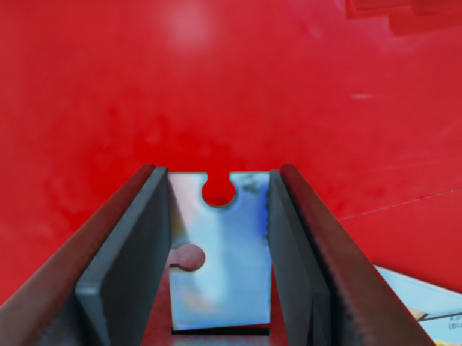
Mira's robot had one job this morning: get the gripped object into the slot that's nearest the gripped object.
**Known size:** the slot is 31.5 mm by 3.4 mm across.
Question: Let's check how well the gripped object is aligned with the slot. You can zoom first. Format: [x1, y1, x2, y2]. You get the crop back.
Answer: [100, 116, 330, 346]
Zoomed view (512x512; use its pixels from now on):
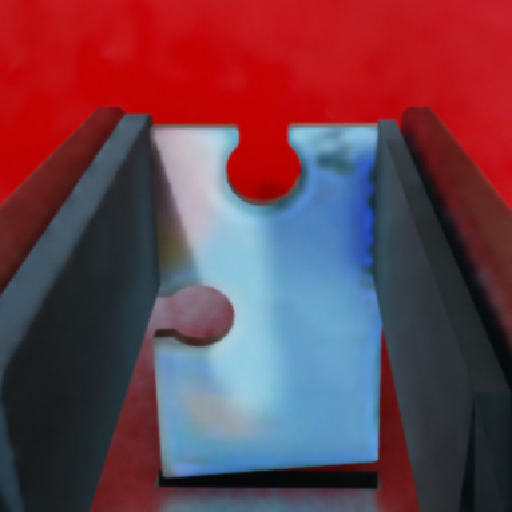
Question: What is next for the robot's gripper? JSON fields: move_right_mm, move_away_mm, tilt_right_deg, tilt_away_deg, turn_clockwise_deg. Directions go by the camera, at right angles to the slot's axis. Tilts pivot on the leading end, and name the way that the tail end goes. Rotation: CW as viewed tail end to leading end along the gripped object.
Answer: {"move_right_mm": -0.1, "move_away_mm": 0.5, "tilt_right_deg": 0, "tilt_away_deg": 7, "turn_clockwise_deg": 3}
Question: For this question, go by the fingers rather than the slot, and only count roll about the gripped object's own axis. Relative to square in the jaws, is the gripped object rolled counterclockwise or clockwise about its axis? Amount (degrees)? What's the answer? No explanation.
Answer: Counterclockwise, 3°
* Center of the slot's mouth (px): [268, 478]
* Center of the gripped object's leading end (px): [269, 468]
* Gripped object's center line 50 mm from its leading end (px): [270, 126]
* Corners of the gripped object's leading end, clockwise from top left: [164, 467], [371, 459], [373, 470], [162, 478]
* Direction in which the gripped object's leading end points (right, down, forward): [-0.01, 0.95, 0.30]
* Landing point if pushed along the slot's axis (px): [268, 481]
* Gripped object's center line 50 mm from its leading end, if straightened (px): [273, 114]
